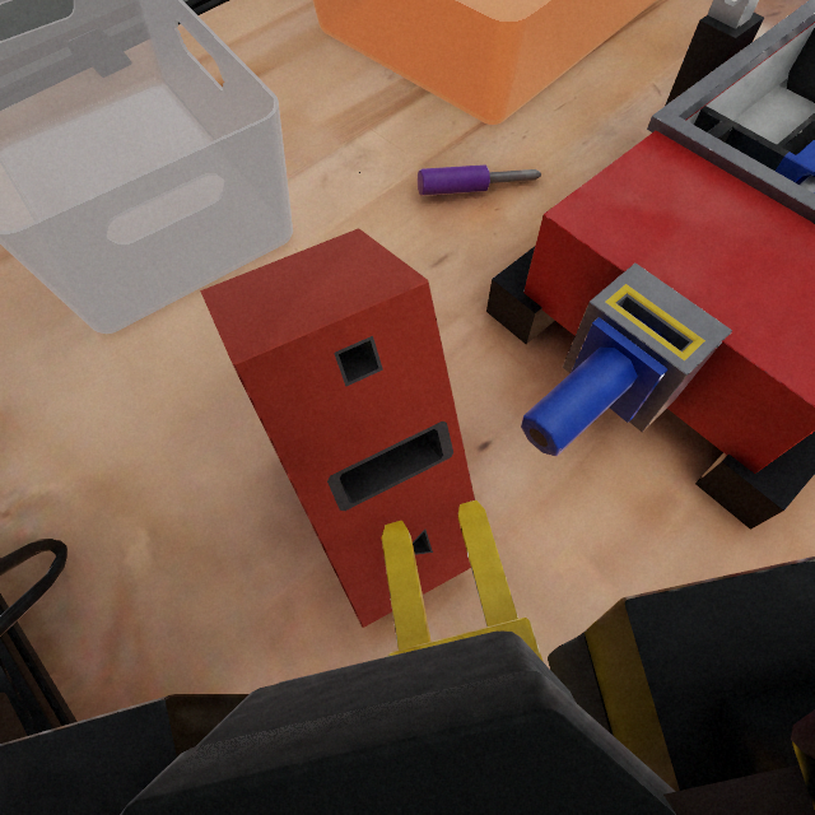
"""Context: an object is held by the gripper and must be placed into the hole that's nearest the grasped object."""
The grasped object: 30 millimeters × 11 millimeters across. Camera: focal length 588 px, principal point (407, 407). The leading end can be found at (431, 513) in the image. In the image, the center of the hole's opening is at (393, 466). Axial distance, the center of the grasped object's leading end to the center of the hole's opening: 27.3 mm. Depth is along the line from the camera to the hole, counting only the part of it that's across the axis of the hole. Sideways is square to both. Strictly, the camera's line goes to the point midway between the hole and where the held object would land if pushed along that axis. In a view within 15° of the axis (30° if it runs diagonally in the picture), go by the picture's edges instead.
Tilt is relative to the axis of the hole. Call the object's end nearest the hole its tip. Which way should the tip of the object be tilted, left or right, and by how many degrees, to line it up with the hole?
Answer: Left, 19 degrees

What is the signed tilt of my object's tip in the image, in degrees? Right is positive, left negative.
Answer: 19°

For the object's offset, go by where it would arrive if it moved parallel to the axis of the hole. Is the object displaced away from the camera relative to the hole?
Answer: No

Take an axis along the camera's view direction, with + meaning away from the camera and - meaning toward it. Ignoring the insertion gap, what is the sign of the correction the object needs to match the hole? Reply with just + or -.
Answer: +

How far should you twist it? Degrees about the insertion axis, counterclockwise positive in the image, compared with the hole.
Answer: -3

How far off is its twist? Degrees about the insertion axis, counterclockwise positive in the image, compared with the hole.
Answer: +3

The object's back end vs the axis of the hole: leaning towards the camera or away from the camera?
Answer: Away

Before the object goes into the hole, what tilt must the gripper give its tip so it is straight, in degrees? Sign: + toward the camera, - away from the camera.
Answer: -4°

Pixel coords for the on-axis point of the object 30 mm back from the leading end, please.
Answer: (457, 629)

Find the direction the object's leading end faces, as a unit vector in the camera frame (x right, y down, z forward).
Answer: [-0.16, -0.70, 0.70]

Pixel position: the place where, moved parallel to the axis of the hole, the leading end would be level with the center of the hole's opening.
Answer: (387, 452)

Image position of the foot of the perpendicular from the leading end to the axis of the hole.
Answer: (436, 527)

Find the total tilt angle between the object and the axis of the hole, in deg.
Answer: 19°
